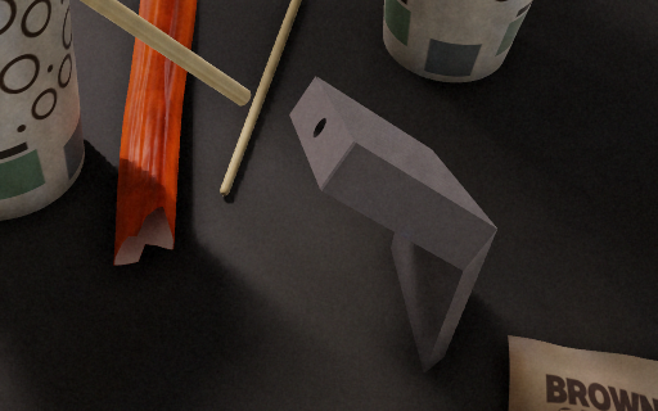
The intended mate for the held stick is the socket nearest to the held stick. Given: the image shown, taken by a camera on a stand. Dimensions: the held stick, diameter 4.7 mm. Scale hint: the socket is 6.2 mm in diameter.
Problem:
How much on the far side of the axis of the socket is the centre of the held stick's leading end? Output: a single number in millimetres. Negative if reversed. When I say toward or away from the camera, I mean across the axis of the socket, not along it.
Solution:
0
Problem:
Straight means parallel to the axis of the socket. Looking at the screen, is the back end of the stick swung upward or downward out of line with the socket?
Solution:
upward
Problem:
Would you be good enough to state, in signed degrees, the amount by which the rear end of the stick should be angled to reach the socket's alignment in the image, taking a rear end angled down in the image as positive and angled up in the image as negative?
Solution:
+2.9°
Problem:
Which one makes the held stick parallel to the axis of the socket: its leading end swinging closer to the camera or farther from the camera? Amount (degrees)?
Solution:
10.1 degrees closer
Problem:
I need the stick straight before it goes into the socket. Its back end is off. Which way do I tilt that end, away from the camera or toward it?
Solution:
Away from the camera.
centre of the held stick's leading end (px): (246, 99)
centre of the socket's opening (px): (319, 127)
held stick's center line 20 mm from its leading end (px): (184, 57)
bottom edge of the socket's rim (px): (313, 137)
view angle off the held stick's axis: 66.8 degrees
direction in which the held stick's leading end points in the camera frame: [0.72, 0.44, 0.54]
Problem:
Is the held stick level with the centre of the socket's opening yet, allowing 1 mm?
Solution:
no
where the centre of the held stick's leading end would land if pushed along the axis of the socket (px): (312, 138)
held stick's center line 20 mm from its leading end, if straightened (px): (179, 59)
